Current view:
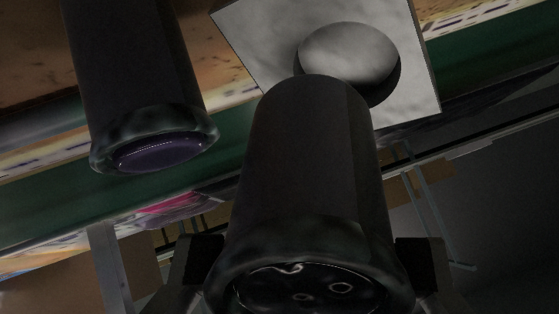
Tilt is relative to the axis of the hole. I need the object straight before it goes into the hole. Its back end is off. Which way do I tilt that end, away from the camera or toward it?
Away from the camera.

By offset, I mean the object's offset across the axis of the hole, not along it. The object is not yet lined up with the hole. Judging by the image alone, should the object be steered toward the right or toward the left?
Toward the right

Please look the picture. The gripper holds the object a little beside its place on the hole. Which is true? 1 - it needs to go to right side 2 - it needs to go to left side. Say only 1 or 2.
1

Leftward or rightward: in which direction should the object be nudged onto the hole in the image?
Rightward

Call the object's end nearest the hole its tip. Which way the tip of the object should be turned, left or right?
It should be turned to the right.

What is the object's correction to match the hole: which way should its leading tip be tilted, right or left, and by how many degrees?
Right, 5 degrees

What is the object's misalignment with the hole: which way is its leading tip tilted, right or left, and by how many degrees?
Left, 5 degrees

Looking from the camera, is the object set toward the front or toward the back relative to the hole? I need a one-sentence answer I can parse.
It is set toward the back.

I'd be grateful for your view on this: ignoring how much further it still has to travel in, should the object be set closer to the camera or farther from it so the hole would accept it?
closer
